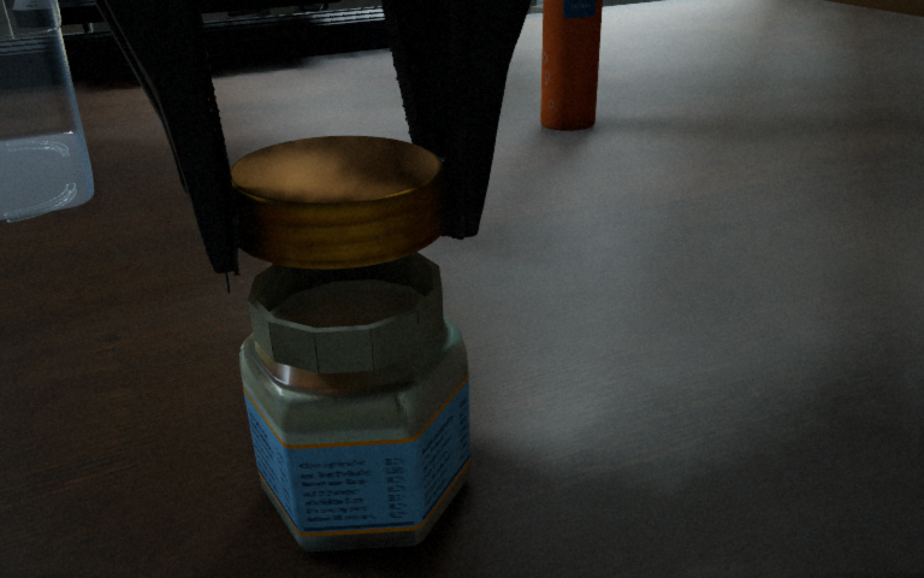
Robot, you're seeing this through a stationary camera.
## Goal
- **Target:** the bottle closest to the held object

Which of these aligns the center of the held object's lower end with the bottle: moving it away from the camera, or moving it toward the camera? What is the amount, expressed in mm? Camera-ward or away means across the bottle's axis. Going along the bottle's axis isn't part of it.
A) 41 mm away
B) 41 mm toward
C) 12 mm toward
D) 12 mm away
C

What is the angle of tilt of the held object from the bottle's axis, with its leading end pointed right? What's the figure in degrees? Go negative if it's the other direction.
-1

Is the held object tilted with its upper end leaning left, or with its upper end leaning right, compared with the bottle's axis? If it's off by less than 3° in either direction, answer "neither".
neither

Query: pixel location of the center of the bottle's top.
(346, 282)

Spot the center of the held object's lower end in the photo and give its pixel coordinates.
(340, 222)

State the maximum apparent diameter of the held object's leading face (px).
219 px

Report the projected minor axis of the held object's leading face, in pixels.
84 px

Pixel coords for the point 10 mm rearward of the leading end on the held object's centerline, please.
(337, 172)

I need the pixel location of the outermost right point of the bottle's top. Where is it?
(441, 273)

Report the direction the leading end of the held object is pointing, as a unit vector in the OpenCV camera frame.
[0.00, 0.89, 0.46]

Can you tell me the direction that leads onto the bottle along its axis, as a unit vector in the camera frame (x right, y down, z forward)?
[0.02, 0.88, 0.47]

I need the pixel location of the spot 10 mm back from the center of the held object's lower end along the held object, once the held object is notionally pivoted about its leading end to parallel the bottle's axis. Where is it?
(335, 173)

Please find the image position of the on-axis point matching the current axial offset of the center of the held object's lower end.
(343, 248)

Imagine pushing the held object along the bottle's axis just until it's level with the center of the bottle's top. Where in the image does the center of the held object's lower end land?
(344, 255)

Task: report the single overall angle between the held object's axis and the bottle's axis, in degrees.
1°
